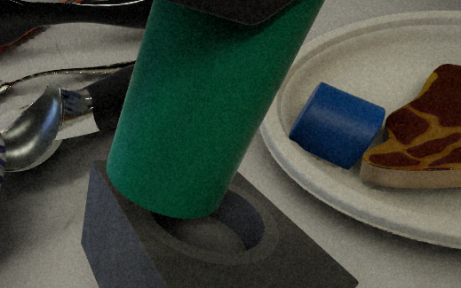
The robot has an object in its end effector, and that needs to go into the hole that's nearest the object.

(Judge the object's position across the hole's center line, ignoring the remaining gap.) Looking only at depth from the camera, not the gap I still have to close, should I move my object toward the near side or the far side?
Toward the far side.

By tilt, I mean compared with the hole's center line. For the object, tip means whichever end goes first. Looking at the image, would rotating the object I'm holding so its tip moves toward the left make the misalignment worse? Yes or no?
Yes

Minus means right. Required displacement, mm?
-13 mm
